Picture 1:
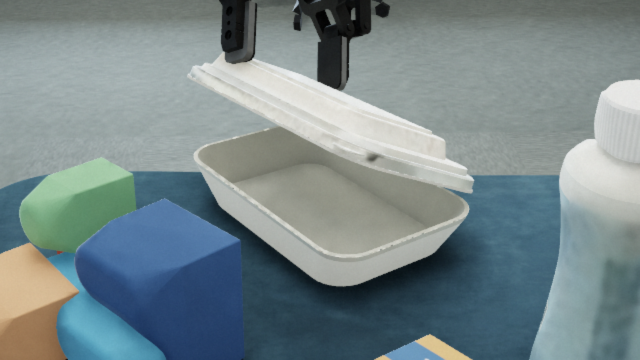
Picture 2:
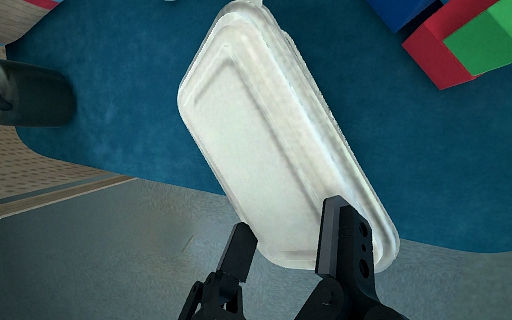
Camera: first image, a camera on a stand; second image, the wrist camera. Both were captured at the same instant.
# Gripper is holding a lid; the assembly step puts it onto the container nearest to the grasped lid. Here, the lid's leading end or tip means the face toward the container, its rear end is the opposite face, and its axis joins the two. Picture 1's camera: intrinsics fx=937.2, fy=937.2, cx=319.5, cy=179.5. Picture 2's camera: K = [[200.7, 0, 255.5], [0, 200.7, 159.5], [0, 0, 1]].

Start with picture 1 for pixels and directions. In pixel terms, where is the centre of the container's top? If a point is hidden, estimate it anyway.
[324, 178]
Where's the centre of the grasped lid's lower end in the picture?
[323, 132]
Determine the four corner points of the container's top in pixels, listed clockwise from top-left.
[181, 150], [313, 114], [485, 209], [339, 265]
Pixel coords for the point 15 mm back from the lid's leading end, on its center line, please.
[331, 110]
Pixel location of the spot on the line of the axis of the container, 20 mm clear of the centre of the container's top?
[324, 150]
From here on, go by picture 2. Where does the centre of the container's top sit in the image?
[273, 144]
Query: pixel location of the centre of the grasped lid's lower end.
[265, 159]
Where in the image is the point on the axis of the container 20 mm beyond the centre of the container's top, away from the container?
[268, 146]
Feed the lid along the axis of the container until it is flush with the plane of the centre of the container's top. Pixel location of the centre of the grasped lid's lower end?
[272, 154]
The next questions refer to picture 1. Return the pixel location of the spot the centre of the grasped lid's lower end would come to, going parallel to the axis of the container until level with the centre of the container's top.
[323, 172]
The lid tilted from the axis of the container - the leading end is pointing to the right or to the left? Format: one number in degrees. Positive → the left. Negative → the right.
20
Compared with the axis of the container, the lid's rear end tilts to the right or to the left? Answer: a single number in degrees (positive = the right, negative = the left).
20
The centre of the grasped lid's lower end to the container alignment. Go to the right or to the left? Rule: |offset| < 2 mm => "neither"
neither
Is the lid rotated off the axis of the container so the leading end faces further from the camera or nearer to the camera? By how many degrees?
18 deg nearer
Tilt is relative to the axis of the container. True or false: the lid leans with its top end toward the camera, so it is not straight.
False
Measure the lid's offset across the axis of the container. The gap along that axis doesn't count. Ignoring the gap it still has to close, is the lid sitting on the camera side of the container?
No
